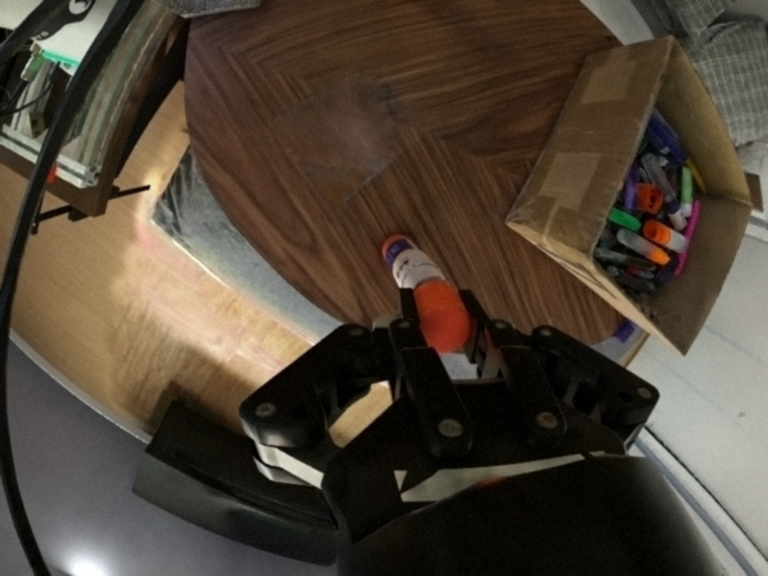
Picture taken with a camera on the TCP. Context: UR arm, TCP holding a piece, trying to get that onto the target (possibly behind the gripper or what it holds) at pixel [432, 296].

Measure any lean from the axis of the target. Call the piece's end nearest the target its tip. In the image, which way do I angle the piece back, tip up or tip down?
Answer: Tip down
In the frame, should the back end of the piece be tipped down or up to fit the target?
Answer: up
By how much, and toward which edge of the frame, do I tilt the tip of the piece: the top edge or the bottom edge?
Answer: 3° toward the bottom edge
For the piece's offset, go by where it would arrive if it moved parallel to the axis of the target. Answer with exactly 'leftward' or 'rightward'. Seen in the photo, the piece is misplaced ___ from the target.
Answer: leftward
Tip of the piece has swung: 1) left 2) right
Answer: 2
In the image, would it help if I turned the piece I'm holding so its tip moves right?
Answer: No
